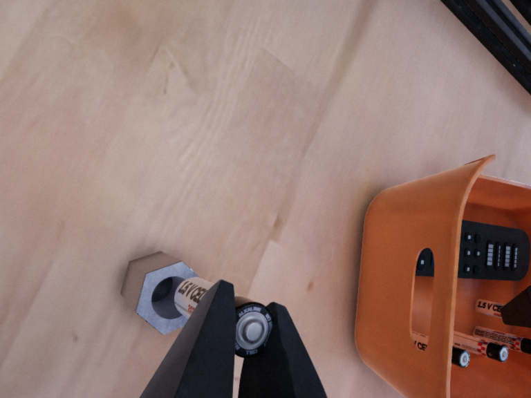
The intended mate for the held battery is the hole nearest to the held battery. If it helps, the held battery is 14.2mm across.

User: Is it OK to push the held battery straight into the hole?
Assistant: Not yet. Shift the held battery 2.8 mm left and 3.6 mm down in the image. Then slide it straight in.

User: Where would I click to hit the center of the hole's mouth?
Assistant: [172, 297]

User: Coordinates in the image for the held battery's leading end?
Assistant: [192, 296]

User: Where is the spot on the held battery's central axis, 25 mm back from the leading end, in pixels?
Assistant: [217, 310]

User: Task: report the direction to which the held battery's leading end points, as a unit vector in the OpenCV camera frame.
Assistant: [-0.47, 0.04, 0.88]

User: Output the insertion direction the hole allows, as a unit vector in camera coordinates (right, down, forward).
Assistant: [-0.48, 0.00, 0.88]

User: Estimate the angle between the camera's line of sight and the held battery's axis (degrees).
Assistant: 21.0

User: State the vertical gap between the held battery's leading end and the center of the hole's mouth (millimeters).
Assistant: 16.2

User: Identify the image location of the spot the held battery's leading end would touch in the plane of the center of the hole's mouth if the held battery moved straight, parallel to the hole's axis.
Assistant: [179, 288]

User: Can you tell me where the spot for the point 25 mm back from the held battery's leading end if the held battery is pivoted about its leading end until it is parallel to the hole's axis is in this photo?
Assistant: [219, 313]

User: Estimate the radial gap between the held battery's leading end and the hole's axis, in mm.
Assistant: 4.5
